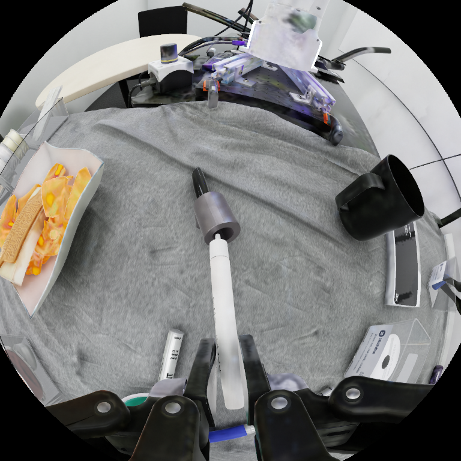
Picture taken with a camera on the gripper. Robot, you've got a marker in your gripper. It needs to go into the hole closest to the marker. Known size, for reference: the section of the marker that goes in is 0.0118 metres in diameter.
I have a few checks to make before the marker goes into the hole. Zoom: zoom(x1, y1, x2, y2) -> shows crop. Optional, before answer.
zoom(160, 210, 260, 310)
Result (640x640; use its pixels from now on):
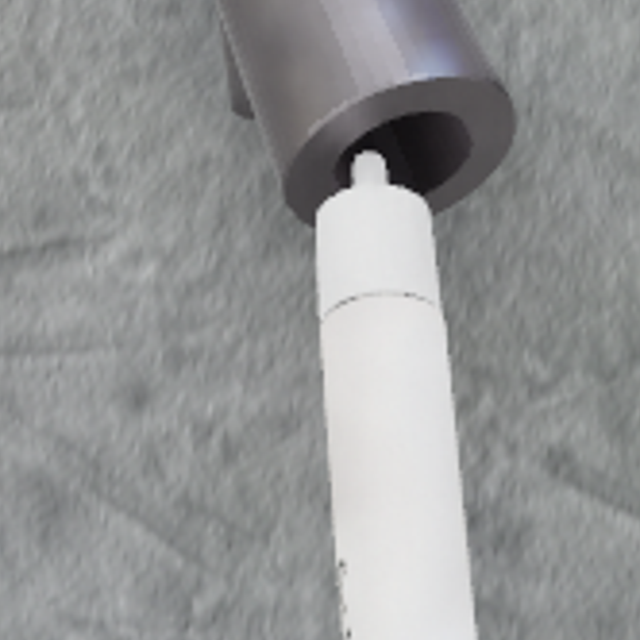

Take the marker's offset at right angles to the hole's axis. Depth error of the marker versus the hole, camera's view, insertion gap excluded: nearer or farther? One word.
nearer

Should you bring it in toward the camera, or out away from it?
Out away from it

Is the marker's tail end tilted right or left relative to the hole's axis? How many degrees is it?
left, 14°

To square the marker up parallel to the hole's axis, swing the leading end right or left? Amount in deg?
left, 14°

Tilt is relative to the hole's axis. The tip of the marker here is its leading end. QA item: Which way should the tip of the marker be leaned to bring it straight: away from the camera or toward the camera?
The tip should be leaned 7° toward the camera.

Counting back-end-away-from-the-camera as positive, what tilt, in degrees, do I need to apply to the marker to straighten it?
7 degrees
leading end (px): (368, 154)
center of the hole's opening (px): (403, 161)
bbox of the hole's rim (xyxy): [332, 111, 472, 207]
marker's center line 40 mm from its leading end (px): (397, 501)
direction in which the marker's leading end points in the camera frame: [-0.10, -0.76, 0.65]
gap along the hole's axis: 1.7 mm
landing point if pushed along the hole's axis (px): (363, 143)
